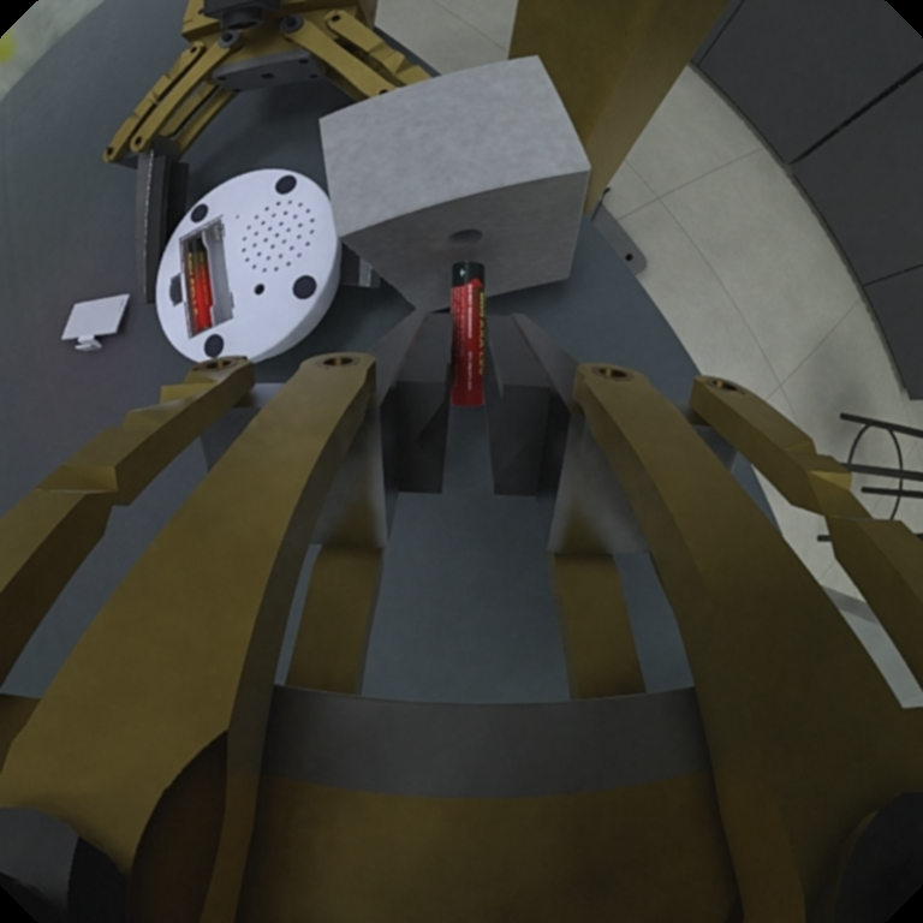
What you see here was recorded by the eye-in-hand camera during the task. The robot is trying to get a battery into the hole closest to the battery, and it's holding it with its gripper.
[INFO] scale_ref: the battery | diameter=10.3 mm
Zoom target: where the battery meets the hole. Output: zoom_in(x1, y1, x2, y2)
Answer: zoom_in(390, 160, 580, 350)
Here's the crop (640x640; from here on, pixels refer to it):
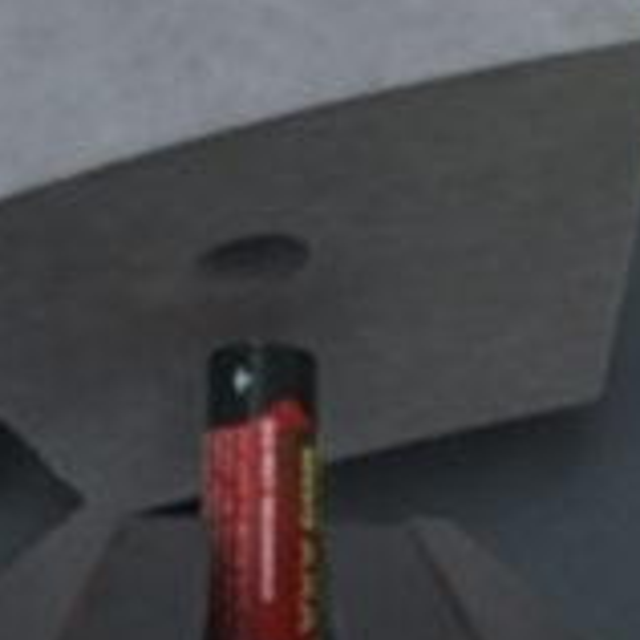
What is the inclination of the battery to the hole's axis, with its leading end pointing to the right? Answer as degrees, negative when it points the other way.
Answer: 14
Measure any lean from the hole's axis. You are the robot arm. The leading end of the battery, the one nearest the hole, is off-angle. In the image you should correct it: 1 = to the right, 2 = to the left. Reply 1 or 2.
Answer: 2
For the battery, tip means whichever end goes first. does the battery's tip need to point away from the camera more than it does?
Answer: yes
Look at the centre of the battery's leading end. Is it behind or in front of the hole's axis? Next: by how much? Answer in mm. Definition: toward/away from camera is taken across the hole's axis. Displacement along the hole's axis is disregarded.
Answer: 8.1 mm behind
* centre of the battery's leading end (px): (261, 344)
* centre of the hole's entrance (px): (247, 265)
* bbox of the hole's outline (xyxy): [183, 234, 310, 295]
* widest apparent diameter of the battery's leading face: 114 px
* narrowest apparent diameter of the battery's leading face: 25 px
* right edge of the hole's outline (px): (310, 250)
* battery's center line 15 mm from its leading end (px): (260, 504)
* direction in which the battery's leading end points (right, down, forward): [0.01, -0.97, -0.23]
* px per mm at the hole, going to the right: 11.7
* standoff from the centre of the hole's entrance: 4.3 mm
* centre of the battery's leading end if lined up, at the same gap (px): (258, 308)
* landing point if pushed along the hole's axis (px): (250, 303)
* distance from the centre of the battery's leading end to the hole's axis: 8.1 mm
